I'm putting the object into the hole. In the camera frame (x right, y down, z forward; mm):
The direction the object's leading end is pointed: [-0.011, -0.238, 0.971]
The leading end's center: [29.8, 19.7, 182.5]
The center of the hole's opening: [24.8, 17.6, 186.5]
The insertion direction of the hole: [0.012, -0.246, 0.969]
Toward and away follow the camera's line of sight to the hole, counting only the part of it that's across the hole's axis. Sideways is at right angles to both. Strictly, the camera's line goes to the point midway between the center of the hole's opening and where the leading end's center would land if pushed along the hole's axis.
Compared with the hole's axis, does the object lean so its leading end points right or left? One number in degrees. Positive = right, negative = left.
-1

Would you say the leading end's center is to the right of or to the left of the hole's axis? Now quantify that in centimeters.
Right, 0.43 cm

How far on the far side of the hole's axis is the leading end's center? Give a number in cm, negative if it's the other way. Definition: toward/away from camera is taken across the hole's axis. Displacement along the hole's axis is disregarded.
0.28
